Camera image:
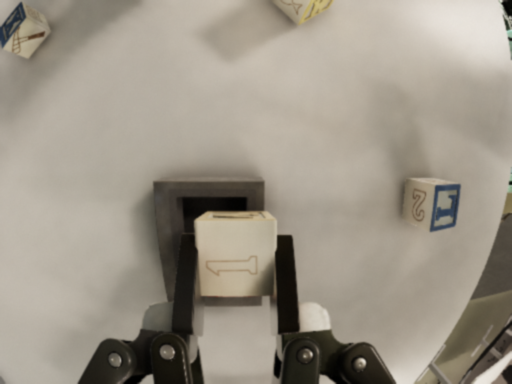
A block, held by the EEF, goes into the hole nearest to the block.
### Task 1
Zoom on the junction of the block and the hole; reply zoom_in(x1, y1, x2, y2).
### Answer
zoom_in(110, 130, 320, 340)
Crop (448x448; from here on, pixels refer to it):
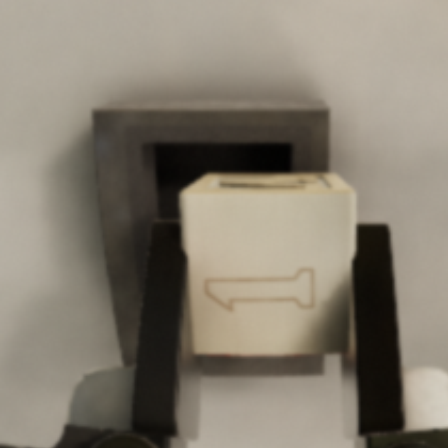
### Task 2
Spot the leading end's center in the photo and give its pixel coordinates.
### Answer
(271, 238)
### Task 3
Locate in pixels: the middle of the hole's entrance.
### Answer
(218, 216)
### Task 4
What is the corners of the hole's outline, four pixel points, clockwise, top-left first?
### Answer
(141, 142), (293, 142), (293, 283), (152, 282)
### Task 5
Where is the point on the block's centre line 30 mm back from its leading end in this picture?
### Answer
(269, 278)
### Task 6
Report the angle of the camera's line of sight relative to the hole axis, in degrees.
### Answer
20.4 degrees
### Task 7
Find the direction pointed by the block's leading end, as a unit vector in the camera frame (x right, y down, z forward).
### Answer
[-0.06, -0.02, 1.00]
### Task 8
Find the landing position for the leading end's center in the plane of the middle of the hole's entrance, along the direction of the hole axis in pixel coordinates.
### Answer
(271, 230)
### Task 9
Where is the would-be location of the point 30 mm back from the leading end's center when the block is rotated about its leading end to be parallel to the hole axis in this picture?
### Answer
(273, 303)
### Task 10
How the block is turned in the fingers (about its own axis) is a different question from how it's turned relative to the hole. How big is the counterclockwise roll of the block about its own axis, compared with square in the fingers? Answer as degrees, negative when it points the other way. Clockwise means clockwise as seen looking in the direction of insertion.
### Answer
1.4
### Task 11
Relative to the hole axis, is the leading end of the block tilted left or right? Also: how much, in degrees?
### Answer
right, 2.4 degrees
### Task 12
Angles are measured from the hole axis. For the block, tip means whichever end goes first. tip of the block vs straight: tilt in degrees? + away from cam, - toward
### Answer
+8.6°
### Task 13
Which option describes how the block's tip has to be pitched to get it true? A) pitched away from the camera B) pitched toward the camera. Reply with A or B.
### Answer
B
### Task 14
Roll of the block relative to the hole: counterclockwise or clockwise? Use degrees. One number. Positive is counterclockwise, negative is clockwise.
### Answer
0.5
